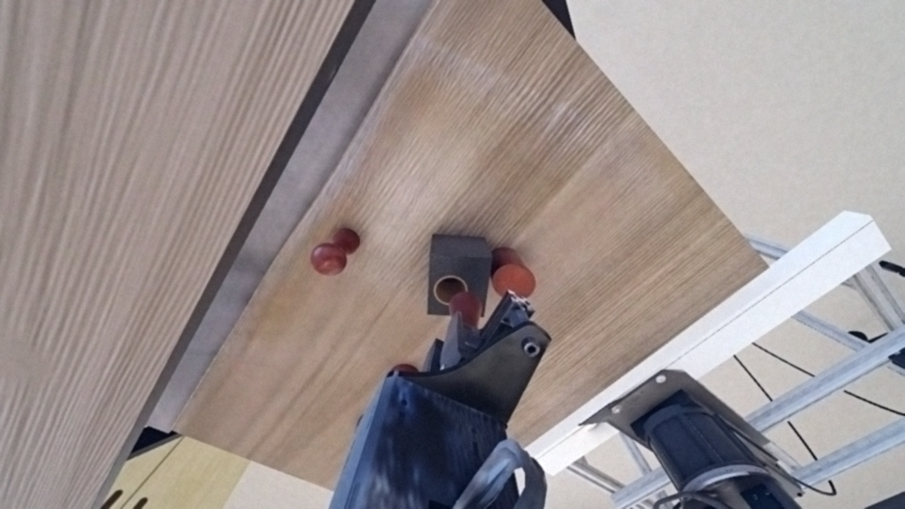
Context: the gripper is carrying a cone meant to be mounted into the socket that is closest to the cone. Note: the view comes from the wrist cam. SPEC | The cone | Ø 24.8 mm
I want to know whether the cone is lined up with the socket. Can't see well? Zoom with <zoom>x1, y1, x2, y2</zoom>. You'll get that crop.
<zoom>410, 240, 520, 350</zoom>
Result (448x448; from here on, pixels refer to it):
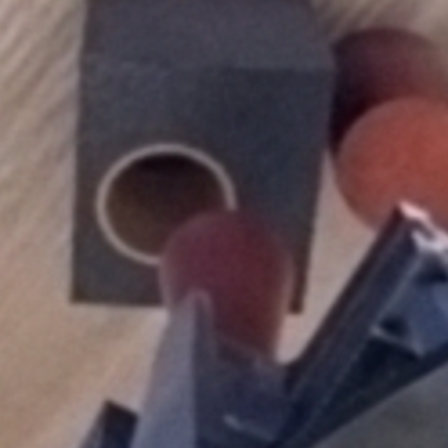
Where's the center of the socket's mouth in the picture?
[166, 206]
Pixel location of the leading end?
[226, 272]
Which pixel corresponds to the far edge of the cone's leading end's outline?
[229, 333]
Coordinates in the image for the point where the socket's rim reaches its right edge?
[227, 202]
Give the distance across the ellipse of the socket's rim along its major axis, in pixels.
122
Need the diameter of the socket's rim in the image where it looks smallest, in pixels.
105
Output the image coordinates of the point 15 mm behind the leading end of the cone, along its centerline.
[226, 308]
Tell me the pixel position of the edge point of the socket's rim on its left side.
[105, 210]
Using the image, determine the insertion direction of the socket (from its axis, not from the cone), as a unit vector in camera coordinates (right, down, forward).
[-0.02, -0.39, 0.92]
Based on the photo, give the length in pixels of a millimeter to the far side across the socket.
4.1
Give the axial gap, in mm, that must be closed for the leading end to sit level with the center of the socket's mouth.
28.6 mm
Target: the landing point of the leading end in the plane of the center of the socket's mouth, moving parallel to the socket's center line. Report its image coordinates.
[217, 193]
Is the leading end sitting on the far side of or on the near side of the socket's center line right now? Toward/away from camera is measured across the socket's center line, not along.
near side
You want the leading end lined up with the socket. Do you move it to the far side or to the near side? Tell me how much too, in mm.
2.1 mm to the far side
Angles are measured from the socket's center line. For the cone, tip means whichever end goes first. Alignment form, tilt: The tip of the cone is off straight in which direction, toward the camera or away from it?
The tip is off straight by 10° away from the camera.
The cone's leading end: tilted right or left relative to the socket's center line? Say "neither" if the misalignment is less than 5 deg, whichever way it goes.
neither
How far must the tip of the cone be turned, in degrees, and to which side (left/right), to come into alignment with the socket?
3 degrees, left
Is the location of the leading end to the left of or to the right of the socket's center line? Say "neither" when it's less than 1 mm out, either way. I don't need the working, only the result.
right
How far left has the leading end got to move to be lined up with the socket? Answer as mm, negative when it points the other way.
10.9
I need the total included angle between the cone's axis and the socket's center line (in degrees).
10
